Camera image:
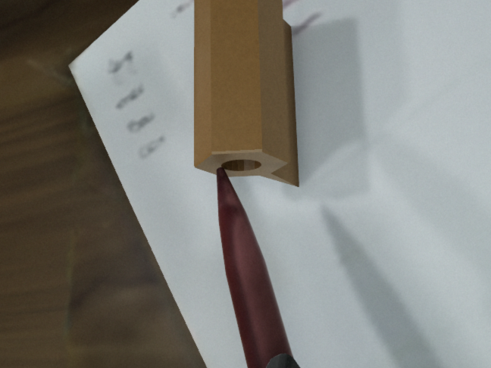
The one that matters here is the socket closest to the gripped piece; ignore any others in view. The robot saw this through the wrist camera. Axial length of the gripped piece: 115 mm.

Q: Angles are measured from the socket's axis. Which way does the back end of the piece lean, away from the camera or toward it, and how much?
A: Toward the camera, 25 degrees.
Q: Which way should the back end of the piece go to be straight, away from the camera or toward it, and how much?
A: Away from the camera, 25 degrees.
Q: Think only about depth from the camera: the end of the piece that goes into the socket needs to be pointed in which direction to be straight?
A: Toward the camera
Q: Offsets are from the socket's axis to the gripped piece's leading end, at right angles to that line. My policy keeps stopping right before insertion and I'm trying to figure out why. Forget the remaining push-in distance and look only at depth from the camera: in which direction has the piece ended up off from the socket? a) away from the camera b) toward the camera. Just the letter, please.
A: b
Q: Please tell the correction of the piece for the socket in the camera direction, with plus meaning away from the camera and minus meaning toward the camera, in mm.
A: +3 mm
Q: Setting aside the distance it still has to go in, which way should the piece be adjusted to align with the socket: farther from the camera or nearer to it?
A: Farther
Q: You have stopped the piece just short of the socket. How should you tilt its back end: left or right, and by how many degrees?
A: Left, 11°
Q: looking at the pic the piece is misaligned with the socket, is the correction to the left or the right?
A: to the right
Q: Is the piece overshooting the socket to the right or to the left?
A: left
